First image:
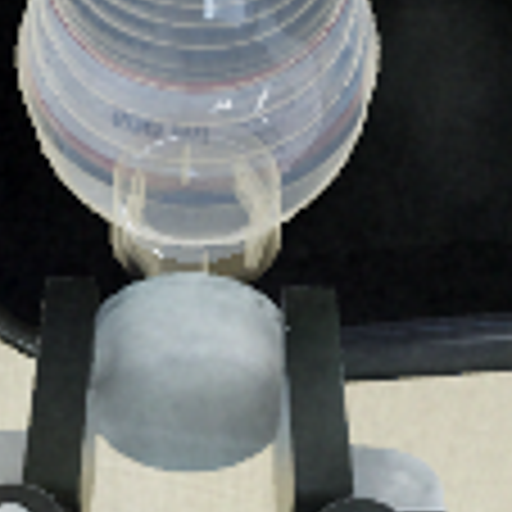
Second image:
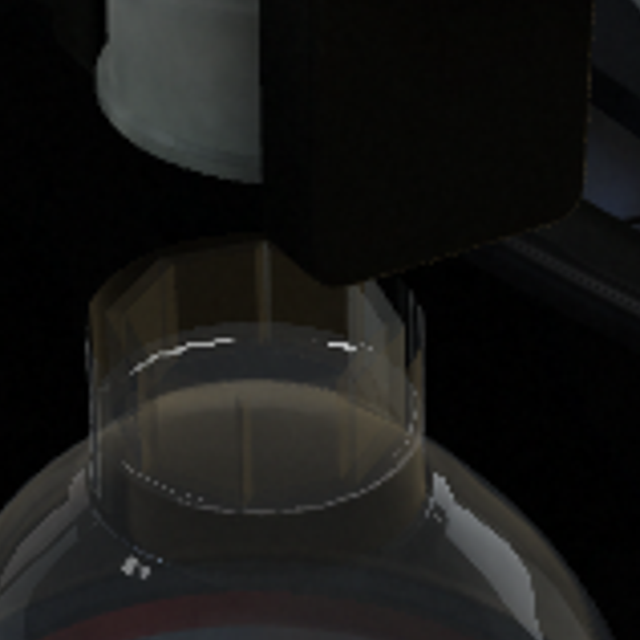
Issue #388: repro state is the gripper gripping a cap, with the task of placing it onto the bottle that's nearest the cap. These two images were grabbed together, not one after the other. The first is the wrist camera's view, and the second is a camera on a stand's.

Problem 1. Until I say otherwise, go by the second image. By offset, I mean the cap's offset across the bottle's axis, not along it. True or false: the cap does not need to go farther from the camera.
True
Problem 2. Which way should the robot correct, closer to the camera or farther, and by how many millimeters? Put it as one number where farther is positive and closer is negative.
-1.3 mm
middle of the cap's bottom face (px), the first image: (189, 348)
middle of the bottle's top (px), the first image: (196, 237)
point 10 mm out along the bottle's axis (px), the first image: (195, 283)
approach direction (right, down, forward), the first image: [-0.03, -0.74, 0.67]
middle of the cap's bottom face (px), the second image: (298, 85)
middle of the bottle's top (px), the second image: (252, 318)
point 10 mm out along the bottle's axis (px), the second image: (249, 204)
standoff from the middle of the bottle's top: 19.3 mm
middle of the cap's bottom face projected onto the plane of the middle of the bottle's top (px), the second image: (303, 308)
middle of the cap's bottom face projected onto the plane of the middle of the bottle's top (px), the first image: (190, 257)
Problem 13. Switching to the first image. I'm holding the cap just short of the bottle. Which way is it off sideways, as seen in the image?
Left.
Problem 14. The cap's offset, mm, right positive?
-0.9 mm
